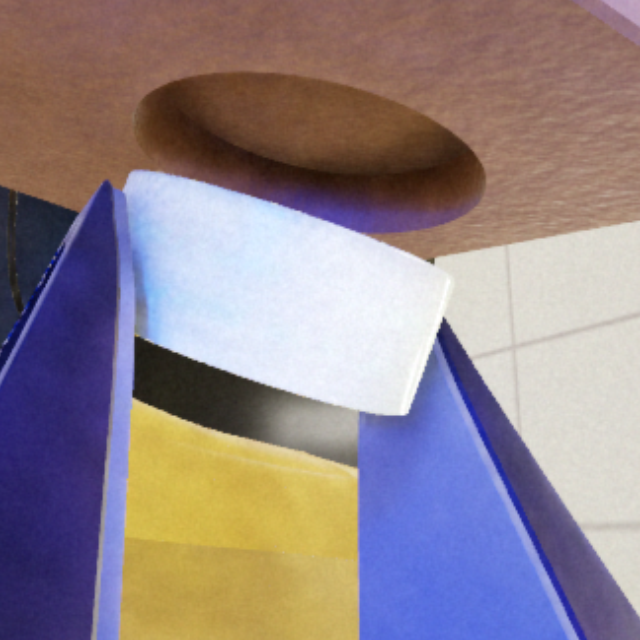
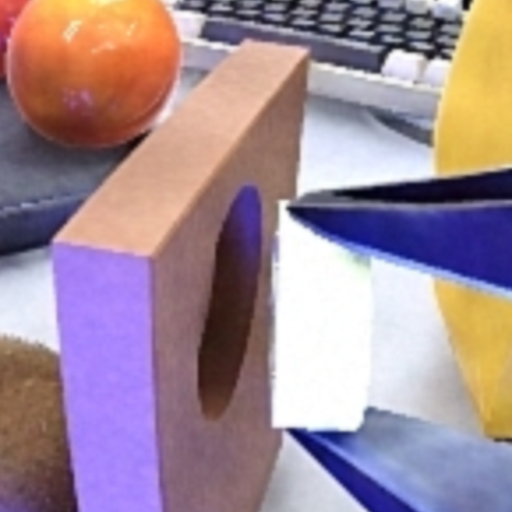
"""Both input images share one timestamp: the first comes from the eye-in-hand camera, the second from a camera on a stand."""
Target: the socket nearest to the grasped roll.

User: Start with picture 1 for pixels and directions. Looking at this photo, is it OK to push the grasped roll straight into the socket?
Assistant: No. Tilt the grasped roll's tail end 6.9° right and 12.5° to the near side, pivoting on its leading end. Then push it straight in.
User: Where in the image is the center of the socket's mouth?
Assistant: [303, 170]
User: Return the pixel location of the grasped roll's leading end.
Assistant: [290, 227]
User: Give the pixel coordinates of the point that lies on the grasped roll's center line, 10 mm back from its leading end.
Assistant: [266, 298]
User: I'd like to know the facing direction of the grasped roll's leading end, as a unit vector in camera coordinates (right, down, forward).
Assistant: [0.32, -0.95, 0.01]
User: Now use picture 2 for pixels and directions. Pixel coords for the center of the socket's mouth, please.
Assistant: [231, 303]
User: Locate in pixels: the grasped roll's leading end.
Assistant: [272, 313]
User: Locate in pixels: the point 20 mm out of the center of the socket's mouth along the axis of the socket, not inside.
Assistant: [326, 319]
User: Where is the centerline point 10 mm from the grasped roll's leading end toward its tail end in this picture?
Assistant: [320, 315]
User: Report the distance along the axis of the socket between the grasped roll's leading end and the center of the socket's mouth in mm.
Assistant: 9 mm
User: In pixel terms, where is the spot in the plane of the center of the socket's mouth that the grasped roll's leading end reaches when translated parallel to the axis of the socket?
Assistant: [231, 306]
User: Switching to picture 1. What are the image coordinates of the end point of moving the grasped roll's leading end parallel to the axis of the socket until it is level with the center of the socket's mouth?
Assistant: [303, 168]
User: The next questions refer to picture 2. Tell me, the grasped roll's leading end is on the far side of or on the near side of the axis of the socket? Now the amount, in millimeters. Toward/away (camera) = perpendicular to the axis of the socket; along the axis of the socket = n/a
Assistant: 0 mm
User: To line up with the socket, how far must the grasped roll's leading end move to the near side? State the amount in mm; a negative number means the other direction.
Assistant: 0
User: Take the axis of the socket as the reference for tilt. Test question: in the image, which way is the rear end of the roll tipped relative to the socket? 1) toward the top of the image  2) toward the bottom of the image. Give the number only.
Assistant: 1
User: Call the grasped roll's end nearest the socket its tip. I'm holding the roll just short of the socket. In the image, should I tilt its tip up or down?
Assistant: Up
